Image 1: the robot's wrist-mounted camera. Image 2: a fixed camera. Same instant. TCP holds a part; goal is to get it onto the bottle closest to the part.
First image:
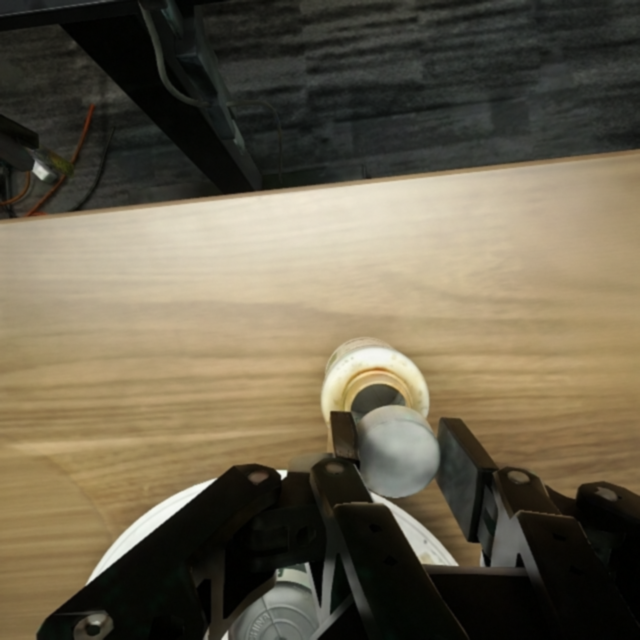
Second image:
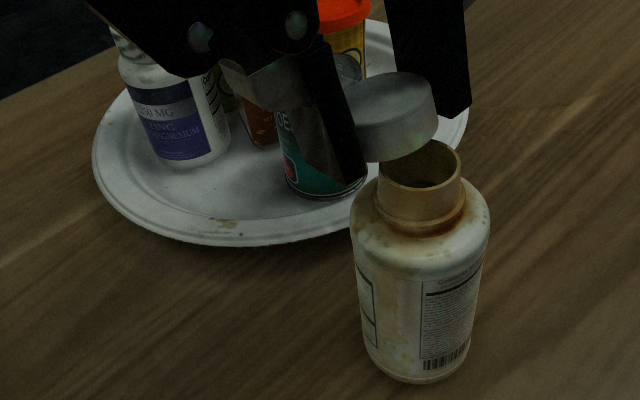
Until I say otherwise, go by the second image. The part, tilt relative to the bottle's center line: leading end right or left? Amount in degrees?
Right, 10.8°
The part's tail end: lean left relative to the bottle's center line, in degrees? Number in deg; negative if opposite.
10.8
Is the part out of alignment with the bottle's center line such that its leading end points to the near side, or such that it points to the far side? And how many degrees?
Near side, 4.3°
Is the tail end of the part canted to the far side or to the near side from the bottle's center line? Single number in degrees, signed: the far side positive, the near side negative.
4.3
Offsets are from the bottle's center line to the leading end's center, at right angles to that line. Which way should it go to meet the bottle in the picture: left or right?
Right
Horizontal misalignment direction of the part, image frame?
left
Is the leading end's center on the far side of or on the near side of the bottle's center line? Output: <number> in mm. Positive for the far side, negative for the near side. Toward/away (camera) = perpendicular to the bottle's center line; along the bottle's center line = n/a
3.8
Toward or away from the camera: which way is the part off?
Away from the camera
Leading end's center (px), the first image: [391, 443]
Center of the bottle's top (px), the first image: [379, 412]
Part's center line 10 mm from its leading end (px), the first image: [397, 458]
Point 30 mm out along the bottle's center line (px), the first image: [388, 433]
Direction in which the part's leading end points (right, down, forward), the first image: [-0.04, -0.20, 0.98]
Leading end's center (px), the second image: [387, 132]
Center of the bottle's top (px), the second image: [419, 162]
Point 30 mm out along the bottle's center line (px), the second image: [422, 66]
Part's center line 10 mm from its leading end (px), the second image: [379, 101]
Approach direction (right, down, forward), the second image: [0.11, 0.70, 0.70]
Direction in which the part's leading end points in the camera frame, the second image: [0.29, 0.74, 0.61]
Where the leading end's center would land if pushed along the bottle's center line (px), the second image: [387, 153]
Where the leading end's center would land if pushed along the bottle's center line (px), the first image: [389, 438]
